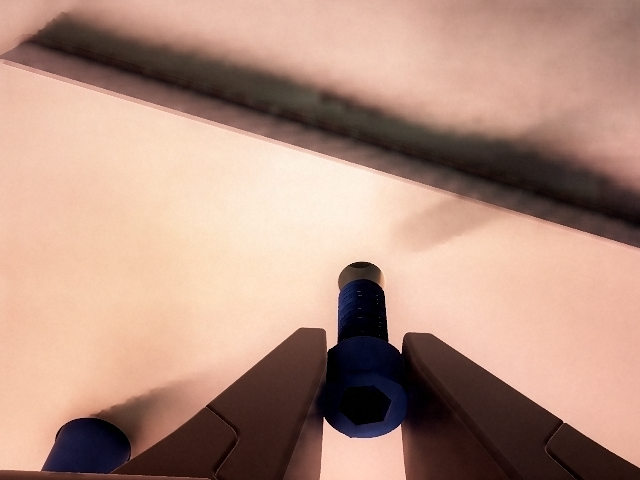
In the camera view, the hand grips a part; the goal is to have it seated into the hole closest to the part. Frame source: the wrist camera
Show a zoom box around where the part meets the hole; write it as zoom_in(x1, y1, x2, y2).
zoom_in(280, 160, 530, 410)
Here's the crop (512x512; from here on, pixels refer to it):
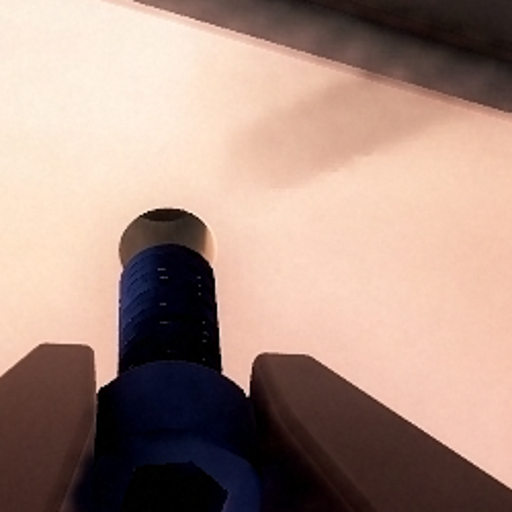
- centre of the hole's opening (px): (167, 250)
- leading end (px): (167, 280)
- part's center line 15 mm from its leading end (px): (170, 386)
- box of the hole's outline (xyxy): [120, 209, 214, 290]
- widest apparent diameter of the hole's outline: 94 px
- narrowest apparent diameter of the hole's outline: 81 px
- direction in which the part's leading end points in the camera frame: [0.03, -0.46, 0.89]
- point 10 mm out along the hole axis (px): (170, 306)
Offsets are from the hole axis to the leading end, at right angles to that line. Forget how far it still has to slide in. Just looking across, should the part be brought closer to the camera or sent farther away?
farther away
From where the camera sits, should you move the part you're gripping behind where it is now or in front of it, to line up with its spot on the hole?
Behind
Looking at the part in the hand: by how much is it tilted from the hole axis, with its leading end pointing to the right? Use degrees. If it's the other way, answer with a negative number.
1
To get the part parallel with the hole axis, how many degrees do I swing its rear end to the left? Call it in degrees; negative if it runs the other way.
-1
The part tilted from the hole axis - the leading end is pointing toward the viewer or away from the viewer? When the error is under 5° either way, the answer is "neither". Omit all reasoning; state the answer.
neither
